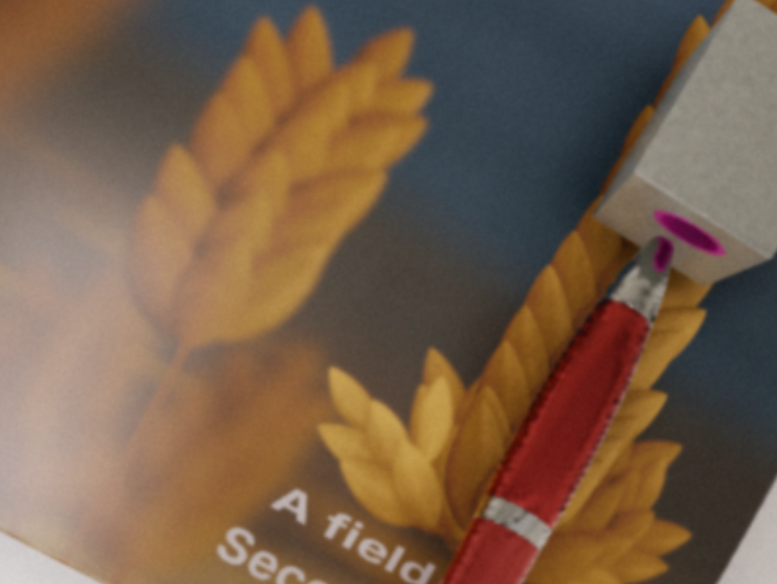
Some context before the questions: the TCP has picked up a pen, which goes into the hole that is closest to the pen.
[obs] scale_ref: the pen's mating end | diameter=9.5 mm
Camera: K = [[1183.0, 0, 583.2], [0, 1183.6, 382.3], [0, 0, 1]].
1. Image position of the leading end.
[664, 242]
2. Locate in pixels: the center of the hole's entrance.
[689, 233]
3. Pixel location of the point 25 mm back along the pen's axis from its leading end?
[598, 364]
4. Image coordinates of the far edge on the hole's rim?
[684, 240]
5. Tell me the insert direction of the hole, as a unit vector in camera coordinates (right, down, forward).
[0.51, -0.86, 0.09]
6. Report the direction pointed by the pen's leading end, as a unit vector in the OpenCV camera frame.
[0.45, -0.84, 0.31]
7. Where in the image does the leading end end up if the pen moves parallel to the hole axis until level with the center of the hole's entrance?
[673, 226]
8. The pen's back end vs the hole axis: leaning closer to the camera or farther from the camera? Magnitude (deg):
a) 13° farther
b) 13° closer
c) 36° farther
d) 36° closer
b
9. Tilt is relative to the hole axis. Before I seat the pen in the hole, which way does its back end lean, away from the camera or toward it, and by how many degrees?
Toward the camera, by 13 degrees.
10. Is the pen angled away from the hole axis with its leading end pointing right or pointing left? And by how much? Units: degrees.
2° left
